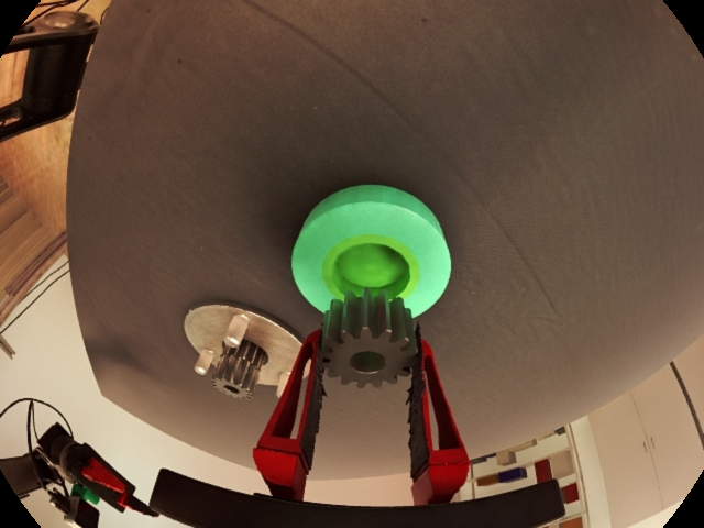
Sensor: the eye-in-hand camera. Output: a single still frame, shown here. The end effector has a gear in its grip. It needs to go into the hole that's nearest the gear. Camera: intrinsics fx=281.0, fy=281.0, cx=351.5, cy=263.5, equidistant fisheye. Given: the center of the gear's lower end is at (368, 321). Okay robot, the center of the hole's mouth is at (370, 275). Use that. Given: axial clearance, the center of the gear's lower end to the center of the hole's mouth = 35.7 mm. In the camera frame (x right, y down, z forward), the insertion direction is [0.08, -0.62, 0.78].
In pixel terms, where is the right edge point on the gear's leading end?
(411, 321)
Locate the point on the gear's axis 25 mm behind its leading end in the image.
(367, 362)
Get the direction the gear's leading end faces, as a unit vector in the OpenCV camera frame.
[0.05, -0.54, 0.84]
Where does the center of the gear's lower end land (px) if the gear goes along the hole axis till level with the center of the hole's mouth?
(370, 273)
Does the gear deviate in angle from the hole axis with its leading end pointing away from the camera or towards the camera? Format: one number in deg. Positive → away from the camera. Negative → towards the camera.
5.5
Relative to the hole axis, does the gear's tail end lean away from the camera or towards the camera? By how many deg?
towards, 5.5 degrees
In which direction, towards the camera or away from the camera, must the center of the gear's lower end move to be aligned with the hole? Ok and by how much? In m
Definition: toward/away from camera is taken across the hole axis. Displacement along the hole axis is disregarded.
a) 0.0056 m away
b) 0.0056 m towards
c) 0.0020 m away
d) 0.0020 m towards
c
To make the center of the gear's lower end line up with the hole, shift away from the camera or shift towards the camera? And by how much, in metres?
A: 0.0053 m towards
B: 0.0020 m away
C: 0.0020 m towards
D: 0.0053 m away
B
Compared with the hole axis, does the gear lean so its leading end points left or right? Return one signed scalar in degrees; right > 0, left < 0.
-1.9
